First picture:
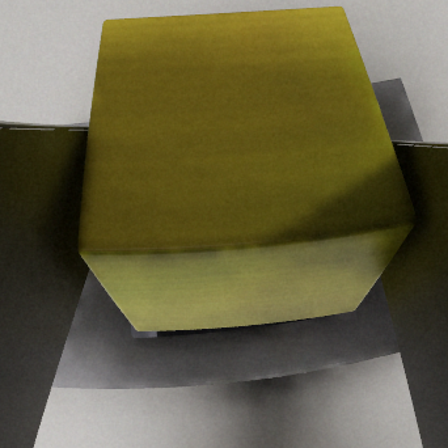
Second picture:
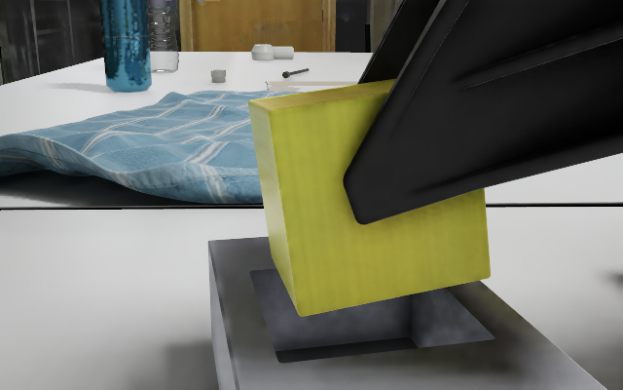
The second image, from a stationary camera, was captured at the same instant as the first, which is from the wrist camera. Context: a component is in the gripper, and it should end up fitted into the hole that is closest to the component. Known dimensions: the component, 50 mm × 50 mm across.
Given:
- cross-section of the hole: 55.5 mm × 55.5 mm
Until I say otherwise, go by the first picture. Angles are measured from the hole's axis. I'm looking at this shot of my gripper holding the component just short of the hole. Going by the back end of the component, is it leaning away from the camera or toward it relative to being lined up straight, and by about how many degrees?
Away from the camera, 6.1°
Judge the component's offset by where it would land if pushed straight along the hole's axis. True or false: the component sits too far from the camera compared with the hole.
False
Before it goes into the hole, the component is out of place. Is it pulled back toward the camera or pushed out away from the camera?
Pulled back
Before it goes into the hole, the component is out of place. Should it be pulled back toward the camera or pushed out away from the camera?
Pushed out
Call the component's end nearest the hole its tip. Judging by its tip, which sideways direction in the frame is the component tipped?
Left
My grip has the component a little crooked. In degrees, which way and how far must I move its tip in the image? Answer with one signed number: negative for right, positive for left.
-6.5°
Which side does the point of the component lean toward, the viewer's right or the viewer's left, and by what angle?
The viewer's left, 6.5°
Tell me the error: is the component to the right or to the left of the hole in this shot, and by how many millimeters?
To the right, 2 millimeters
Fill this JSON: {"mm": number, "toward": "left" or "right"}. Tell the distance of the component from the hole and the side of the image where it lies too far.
{"mm": 2, "toward": "right"}
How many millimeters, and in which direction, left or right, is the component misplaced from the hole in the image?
2 mm, right
